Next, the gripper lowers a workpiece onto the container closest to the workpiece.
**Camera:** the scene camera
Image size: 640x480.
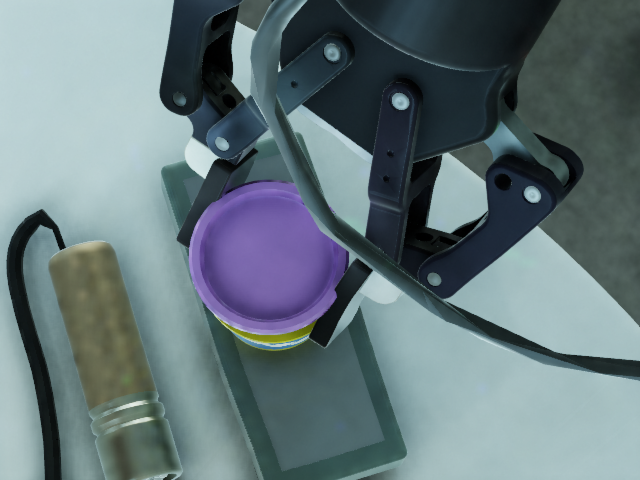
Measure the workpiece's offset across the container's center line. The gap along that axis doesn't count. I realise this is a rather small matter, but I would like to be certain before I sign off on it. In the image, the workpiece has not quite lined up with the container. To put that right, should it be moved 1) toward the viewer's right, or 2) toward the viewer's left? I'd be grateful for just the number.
1
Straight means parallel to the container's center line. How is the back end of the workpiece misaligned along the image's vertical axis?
Tilted down
